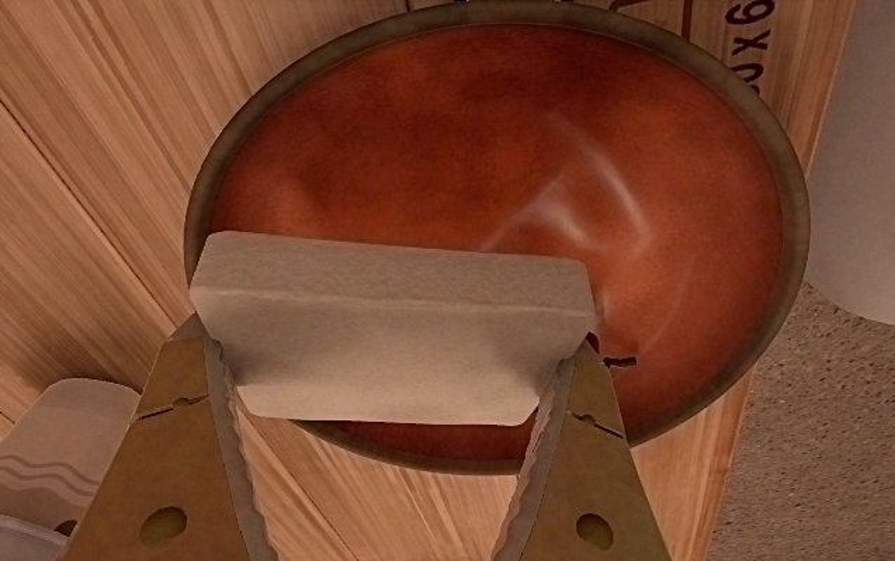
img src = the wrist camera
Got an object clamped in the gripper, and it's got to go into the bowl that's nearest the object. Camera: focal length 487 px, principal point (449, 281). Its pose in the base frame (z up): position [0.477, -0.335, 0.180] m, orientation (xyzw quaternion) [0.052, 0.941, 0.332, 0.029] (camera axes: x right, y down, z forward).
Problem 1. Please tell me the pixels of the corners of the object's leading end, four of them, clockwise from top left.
(207, 226), (592, 256), (517, 379), (262, 368)

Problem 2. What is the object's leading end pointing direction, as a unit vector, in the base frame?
[0.00, -0.27, -0.96]

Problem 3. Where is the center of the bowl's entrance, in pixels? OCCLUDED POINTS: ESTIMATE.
(487, 325)

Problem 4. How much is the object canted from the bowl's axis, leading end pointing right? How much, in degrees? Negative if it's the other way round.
-2

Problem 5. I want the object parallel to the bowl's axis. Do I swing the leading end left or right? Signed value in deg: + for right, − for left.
2

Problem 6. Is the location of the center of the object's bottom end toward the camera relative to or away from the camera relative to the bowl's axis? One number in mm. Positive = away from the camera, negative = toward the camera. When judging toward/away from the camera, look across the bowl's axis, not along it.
-15

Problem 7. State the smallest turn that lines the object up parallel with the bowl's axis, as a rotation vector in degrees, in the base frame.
[16, 0, 0]

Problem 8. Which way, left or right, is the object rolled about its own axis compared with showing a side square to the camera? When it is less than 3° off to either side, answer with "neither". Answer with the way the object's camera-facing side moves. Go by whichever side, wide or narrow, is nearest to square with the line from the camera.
neither

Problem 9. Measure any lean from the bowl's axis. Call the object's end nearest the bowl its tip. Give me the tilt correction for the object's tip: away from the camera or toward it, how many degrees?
Away from the camera, 16°

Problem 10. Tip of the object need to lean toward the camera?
No

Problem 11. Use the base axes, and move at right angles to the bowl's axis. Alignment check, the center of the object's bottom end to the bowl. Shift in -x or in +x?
-x

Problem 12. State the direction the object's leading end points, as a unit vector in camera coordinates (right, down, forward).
[-0.02, -0.82, 0.58]

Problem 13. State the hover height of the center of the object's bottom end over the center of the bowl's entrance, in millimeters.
16

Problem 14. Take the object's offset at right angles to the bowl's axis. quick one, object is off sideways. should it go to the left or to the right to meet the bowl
to the right

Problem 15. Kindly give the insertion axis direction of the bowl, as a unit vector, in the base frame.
[0.00, 0.00, -1.00]

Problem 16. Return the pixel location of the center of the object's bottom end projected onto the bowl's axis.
(489, 357)

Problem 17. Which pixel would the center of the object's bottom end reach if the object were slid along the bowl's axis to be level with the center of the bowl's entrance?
(404, 289)

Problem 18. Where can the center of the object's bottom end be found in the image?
(400, 321)
